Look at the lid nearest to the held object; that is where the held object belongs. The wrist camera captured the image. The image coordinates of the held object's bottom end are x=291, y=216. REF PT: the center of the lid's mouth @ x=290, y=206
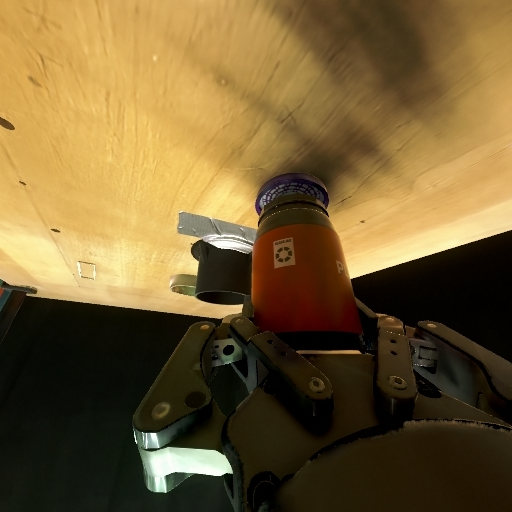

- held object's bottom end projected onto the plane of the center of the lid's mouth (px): x=291, y=208
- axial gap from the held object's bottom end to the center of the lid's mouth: 10.0 mm
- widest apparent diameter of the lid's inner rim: 66 px
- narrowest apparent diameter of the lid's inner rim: 42 px
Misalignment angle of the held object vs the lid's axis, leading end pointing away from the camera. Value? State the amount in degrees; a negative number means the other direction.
2
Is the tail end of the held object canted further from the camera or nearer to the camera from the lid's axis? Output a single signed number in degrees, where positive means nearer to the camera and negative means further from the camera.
2
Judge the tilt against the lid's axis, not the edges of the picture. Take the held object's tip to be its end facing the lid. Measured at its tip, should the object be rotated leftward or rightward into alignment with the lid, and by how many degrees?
Rightward, 2°
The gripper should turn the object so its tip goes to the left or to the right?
So the tip goes to the right.
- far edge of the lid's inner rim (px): x=292, y=225
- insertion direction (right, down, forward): [0.03, -0.90, 0.43]
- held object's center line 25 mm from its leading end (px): x=294, y=239
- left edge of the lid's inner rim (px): x=259, y=210
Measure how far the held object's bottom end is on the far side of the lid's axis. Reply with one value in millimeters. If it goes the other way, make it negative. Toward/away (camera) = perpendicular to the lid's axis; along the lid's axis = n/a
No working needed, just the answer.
1.6
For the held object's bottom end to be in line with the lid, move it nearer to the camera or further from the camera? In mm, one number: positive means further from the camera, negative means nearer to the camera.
-1.6
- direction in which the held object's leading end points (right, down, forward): [0.00, -0.88, 0.48]
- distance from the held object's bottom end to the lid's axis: 1.6 mm
